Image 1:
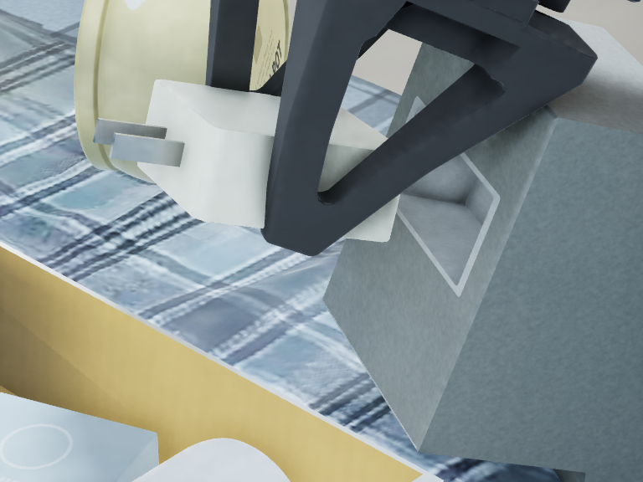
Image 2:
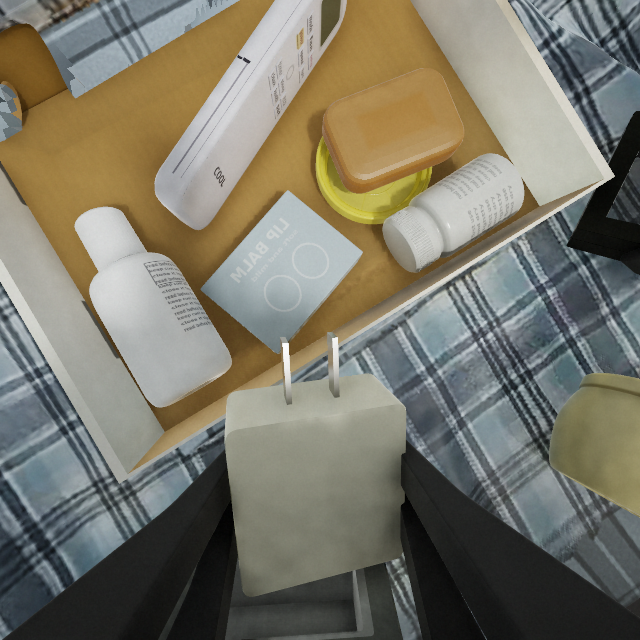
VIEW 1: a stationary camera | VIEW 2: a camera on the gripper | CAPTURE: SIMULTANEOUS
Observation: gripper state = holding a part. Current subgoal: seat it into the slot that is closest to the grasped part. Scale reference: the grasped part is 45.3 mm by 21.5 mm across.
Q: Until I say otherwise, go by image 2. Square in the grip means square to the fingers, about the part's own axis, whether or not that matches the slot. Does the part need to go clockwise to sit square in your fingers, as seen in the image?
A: Yes
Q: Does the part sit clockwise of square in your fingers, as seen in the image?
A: No
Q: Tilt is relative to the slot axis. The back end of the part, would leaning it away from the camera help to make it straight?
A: No
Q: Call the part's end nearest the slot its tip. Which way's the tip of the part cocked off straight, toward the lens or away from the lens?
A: Toward
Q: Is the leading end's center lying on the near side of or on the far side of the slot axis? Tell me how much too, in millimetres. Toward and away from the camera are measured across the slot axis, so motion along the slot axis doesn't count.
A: 2 mm to the far side
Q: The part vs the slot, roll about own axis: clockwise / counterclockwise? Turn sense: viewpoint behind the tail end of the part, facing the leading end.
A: Counterclockwise
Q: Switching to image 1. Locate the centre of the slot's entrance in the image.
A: (437, 193)
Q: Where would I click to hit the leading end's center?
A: (365, 171)
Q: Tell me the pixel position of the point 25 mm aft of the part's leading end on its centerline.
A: (269, 159)
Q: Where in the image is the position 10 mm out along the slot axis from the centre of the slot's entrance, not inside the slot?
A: (399, 186)
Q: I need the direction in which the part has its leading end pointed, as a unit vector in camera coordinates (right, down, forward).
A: [0.90, 0.10, 0.42]
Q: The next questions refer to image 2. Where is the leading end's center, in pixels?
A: (319, 545)
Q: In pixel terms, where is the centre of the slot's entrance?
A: (279, 591)
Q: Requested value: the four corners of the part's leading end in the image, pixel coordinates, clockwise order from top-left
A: (243, 533), (374, 504), (402, 559), (245, 600)
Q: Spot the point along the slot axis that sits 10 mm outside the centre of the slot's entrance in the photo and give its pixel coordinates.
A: (277, 566)
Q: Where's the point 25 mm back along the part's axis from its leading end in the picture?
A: (315, 474)
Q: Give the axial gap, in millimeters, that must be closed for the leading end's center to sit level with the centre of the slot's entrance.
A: 13 mm
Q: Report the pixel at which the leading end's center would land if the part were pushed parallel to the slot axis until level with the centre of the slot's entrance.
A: (320, 577)
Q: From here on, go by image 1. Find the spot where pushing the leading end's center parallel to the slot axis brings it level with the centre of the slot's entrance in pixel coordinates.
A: (413, 180)
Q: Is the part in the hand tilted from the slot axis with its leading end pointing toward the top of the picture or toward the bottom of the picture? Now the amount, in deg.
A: 3° up
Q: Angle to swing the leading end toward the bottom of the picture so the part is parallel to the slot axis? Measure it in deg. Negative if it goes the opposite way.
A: 3
